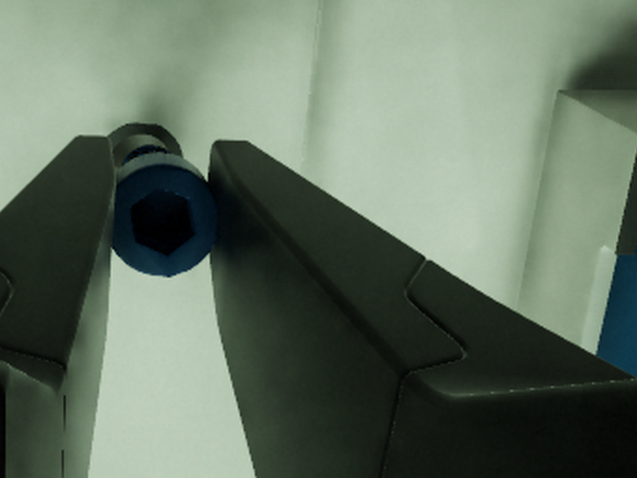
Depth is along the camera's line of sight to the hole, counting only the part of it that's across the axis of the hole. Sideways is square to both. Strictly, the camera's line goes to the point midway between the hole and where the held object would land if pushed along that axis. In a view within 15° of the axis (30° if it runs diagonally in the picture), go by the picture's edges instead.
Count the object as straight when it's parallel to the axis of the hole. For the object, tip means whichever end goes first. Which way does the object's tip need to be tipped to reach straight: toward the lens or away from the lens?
Toward the lens, by 14°.
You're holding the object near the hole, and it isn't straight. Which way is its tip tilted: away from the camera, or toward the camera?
away
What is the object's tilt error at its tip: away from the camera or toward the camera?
The tip is off by 14° away from the camera.
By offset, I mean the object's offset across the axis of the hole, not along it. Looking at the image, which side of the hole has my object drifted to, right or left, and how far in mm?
Right, 0.8 mm
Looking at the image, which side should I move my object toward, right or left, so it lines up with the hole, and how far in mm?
Left, 0.8 mm
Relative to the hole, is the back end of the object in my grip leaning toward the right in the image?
No
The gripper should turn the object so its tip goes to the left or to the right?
So the tip goes to the left.
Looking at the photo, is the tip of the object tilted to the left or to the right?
To the right.
